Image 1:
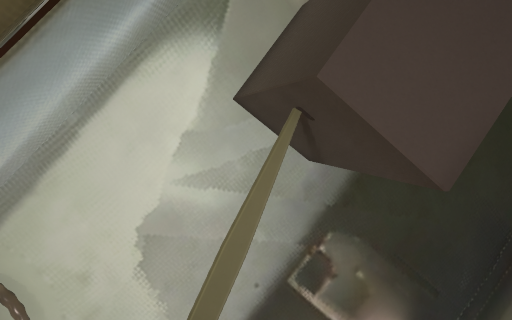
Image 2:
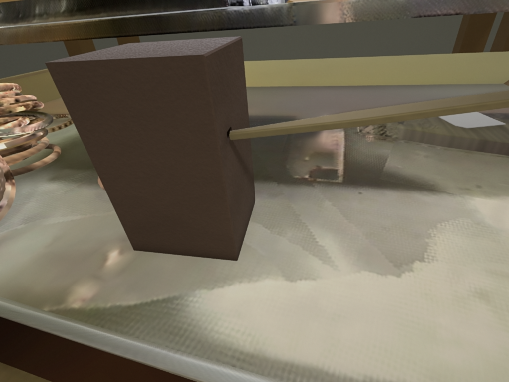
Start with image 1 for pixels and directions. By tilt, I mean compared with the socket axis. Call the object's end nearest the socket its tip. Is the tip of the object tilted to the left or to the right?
The tip is tilted to the left.
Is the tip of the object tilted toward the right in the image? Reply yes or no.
no
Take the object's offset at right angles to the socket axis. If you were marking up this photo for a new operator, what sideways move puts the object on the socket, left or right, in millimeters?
Right, 2.4 mm
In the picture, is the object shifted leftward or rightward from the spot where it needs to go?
It's shifted leftward.
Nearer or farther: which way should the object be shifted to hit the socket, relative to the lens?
Farther
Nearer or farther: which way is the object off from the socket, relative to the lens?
Nearer
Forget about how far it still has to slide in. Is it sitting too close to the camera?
Yes
